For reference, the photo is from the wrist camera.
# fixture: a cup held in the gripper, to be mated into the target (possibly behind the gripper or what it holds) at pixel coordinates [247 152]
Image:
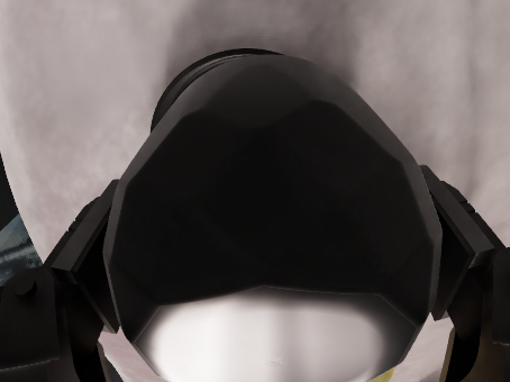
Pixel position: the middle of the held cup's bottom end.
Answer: (269, 169)
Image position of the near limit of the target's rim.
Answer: (252, 53)
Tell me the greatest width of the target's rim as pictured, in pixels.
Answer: 190
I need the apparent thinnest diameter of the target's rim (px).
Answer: 174
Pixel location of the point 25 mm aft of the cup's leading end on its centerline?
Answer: (271, 215)
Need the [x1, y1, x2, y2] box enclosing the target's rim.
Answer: [154, 54, 344, 229]
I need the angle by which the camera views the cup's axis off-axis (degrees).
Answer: 29
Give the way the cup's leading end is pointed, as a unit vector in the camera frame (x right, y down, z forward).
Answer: [0.00, -0.37, 0.93]
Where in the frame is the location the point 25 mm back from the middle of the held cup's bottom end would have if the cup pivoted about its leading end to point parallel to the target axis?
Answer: (270, 212)
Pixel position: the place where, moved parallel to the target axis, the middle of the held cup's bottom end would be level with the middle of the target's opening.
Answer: (268, 144)
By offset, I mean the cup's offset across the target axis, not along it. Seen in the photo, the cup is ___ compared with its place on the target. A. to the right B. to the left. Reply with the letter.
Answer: A
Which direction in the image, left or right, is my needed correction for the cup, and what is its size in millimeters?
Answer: Left, 8.2 mm
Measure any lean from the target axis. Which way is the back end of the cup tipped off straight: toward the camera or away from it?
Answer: The back end is tipped away from the camera.
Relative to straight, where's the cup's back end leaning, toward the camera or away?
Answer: It's leaning away from the camera.
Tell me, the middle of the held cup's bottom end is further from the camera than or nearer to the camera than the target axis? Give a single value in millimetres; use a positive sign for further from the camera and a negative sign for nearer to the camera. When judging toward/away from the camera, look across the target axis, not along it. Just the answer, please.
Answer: -4.1
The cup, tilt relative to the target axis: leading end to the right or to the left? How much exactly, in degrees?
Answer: 0 degrees
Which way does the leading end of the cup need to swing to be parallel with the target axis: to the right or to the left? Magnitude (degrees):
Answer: 0 degrees
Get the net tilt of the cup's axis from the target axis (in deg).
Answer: 3
